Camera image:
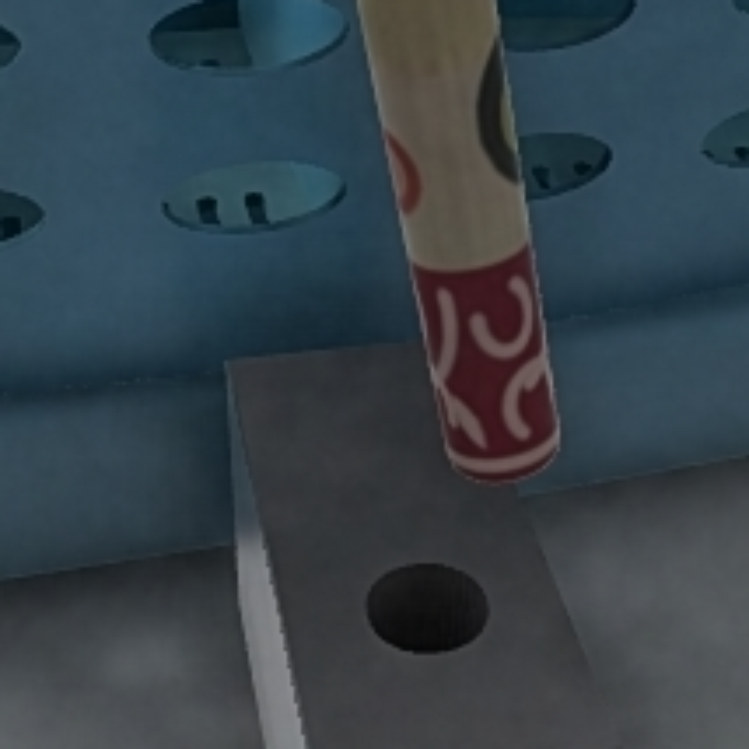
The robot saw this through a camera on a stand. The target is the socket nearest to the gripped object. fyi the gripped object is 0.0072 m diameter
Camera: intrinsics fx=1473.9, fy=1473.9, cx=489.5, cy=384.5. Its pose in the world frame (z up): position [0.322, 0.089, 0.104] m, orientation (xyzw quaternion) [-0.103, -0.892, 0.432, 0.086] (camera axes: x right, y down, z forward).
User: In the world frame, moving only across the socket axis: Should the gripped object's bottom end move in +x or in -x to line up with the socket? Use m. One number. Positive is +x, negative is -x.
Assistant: +0.0046
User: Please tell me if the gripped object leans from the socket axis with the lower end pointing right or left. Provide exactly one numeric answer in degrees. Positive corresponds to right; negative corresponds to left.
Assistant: +12
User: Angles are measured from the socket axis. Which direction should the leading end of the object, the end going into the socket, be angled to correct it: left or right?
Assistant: left
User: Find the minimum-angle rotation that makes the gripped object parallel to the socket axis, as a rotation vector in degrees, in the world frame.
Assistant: [-9, -10, 0]
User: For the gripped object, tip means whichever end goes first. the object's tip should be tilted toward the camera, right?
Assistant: no
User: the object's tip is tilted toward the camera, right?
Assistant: yes
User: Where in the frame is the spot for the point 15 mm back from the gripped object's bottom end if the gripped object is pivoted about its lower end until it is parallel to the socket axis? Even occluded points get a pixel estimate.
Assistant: [524, 259]
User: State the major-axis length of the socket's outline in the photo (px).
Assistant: 123
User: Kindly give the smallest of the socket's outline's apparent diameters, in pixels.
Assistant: 90
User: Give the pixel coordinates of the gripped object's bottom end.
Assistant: [505, 457]
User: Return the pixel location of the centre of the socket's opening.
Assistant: [427, 607]
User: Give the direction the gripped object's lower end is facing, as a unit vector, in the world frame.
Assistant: [-0.18, 0.15, -0.97]
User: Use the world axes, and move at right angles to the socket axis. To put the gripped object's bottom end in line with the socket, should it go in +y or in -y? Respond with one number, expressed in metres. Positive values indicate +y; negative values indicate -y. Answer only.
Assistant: -0.0003
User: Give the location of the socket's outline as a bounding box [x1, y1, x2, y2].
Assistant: [365, 563, 488, 653]
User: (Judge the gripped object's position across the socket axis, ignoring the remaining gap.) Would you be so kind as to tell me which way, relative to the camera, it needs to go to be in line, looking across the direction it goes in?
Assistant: Toward the camera
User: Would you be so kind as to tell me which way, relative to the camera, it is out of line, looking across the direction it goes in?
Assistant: Away from the camera
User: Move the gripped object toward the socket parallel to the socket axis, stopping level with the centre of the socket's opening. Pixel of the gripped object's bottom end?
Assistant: [492, 600]
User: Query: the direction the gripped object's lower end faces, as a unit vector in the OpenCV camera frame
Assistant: [0.15, 0.84, 0.53]
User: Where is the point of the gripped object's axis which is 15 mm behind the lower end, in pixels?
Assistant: [469, 249]
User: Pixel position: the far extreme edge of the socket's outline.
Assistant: [431, 562]
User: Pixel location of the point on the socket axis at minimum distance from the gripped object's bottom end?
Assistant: [435, 463]
